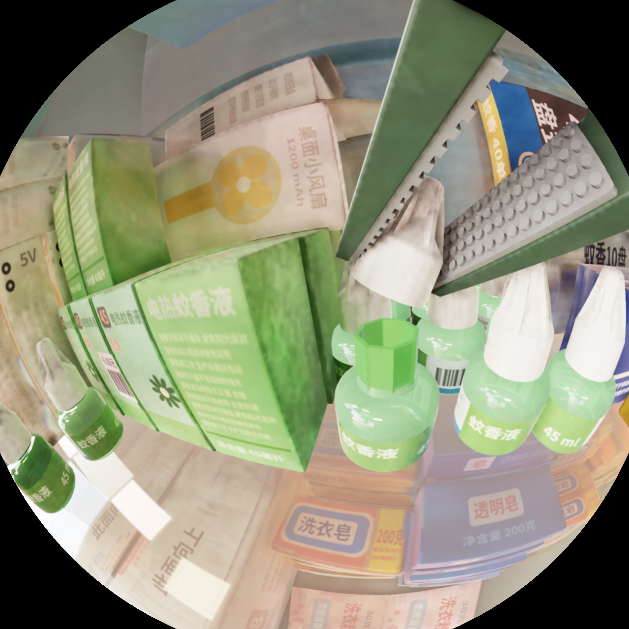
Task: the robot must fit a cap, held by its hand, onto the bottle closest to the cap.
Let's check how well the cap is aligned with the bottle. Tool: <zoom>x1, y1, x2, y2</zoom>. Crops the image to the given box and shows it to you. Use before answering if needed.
<zoom>230, 120, 480, 370</zoom>
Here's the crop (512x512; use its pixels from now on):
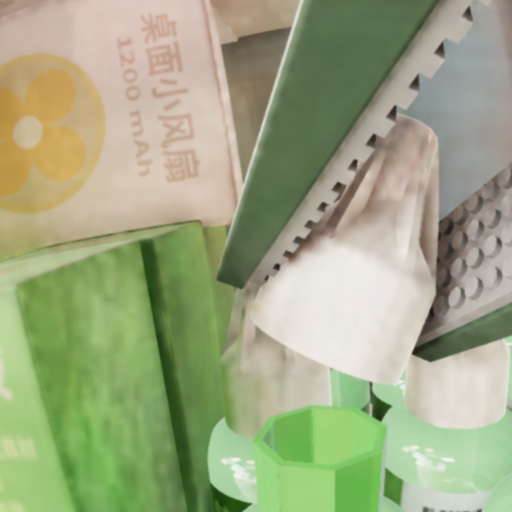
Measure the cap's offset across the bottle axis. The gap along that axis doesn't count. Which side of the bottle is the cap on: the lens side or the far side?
the far side
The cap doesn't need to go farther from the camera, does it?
No, it doesn't.
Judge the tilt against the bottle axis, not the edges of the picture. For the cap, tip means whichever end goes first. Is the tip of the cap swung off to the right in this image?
No.
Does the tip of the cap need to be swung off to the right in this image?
Yes.
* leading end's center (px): (325, 345)
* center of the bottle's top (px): (321, 433)
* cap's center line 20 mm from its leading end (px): (371, 232)
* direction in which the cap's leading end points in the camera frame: [-0.30, 0.86, 0.41]
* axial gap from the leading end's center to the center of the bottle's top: 11.1 mm
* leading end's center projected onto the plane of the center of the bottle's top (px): (327, 407)
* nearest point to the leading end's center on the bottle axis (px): (319, 366)
